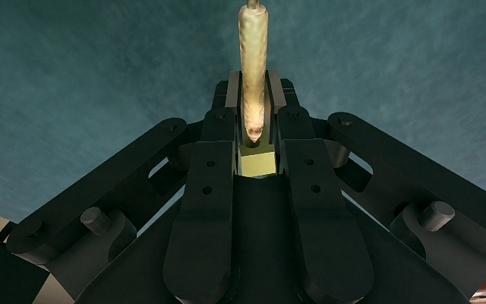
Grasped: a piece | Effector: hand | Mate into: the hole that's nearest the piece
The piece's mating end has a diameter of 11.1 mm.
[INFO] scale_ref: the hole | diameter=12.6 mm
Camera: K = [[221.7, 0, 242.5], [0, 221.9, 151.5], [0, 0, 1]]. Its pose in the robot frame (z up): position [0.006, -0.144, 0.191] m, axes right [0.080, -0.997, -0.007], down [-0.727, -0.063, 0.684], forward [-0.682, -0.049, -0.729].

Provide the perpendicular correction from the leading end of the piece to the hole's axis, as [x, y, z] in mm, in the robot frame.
[-0.2, 1.6, -2.3]
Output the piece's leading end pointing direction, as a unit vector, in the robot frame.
[-0.97, -0.12, -0.22]
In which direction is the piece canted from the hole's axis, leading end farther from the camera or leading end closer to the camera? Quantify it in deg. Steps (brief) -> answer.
If it were straight, the piece would be seen about 49° from end-on
It's seen about 37° from end-on
Its back end leans 49 - 37 = 12° closer to the camera, so its leading end points farther from the camera
So: 12° farther
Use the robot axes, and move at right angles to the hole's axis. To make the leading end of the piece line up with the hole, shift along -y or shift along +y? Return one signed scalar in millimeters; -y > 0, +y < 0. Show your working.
Move right ≈ -1.7 mm, along [0.12, -0.99, 0.02]
Move farther from the camera ≈ 2.3 mm, along [0.00, -0.02, -1.00]
y: -1.7 × -0.99 + 2.3 × -0.02 = 1.6 mm
So: -1.6
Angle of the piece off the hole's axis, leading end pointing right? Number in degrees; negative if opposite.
0
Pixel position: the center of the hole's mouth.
(252, 142)
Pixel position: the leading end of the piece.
(254, 141)
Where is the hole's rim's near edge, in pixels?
(252, 148)
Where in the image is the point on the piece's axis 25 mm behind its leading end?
(254, 118)
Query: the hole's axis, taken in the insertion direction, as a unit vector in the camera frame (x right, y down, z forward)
[0.04, 0.73, 0.68]
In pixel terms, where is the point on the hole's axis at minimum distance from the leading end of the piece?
(252, 139)
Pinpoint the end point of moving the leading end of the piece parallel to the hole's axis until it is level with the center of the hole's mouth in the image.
(254, 144)
